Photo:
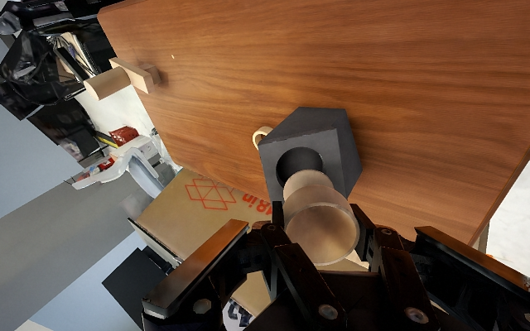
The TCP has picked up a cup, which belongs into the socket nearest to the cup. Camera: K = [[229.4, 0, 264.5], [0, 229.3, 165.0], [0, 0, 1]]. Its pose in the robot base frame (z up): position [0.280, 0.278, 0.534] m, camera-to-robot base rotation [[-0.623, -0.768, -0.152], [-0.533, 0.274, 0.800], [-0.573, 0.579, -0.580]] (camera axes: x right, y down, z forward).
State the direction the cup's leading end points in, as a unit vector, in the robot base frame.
[0.10, 0.62, -0.77]
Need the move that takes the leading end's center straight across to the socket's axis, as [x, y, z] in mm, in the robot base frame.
[13.3, -3.0, -2.7]
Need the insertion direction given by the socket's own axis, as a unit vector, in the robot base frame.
[0.00, 0.67, -0.74]
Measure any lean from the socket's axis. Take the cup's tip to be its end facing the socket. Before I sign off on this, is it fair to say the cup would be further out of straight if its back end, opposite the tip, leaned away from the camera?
Yes
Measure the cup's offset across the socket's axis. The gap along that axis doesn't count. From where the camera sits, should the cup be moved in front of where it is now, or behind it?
in front
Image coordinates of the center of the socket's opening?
(300, 171)
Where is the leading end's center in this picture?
(308, 191)
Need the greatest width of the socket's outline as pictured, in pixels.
51
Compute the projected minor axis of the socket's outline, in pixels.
48
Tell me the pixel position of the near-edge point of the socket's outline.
(293, 148)
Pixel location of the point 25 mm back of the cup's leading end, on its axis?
(312, 207)
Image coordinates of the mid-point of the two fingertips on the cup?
(312, 213)
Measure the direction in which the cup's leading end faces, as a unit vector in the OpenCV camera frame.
[0.05, -0.36, 0.93]
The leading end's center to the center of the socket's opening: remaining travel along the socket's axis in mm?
Can't tell exactly at this size: about 12 to 34 mm. A closer look would help.
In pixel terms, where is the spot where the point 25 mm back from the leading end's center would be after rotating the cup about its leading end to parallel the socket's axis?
(312, 203)
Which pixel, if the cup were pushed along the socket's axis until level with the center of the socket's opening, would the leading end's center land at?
(306, 185)
